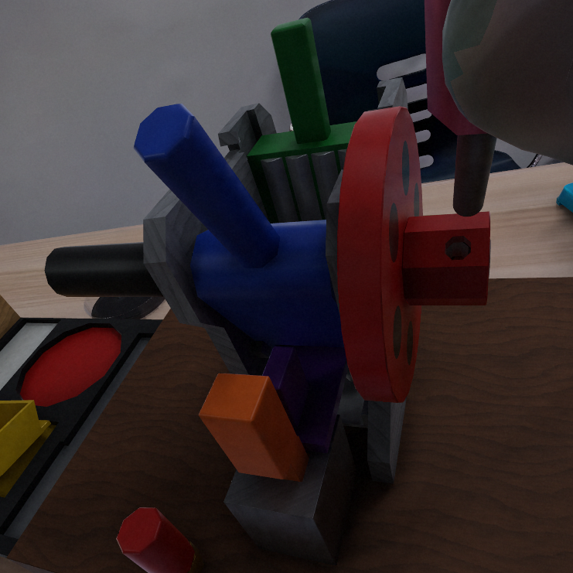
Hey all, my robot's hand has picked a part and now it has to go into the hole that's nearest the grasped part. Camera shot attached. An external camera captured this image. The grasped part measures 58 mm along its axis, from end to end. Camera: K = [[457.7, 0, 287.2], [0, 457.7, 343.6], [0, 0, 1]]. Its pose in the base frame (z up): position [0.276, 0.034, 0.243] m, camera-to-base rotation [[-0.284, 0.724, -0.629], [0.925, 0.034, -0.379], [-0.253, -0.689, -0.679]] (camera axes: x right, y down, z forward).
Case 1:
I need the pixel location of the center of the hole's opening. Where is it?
(457, 248)

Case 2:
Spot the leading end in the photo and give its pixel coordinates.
(467, 208)

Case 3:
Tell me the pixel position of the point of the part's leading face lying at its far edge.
(466, 196)

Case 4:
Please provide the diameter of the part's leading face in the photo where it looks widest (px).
27 px

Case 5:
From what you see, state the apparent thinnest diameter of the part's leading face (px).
23 px

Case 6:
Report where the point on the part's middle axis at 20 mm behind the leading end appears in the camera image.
(476, 141)

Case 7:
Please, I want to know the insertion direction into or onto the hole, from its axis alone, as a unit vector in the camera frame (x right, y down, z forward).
[0.37, 0.11, 0.92]

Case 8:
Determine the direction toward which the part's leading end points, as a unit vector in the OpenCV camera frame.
[0.31, 0.18, 0.94]

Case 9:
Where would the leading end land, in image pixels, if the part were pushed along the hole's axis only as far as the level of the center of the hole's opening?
(468, 256)

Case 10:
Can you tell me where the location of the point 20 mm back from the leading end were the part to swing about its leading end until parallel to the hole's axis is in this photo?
(465, 152)

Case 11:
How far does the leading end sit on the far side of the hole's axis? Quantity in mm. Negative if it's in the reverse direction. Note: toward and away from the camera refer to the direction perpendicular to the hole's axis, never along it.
-2.4

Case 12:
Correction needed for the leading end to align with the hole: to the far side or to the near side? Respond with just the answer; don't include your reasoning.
far side

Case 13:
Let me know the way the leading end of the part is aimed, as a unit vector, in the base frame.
[-0.55, -0.07, -0.84]

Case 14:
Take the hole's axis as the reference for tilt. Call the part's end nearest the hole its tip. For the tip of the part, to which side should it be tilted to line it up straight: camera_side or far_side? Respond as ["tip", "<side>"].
["tip", "far_side"]

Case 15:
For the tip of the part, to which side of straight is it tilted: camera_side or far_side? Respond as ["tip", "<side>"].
["tip", "camera_side"]

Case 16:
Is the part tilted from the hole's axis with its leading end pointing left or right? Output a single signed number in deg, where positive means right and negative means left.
-4

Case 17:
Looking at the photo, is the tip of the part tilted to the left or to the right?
To the left.

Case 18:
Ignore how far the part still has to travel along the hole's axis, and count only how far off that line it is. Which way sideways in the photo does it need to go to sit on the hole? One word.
left

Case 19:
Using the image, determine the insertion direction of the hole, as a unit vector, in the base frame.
[-0.60, 0.00, -0.80]

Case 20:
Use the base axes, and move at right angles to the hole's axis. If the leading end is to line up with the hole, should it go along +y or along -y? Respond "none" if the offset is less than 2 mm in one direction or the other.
-y
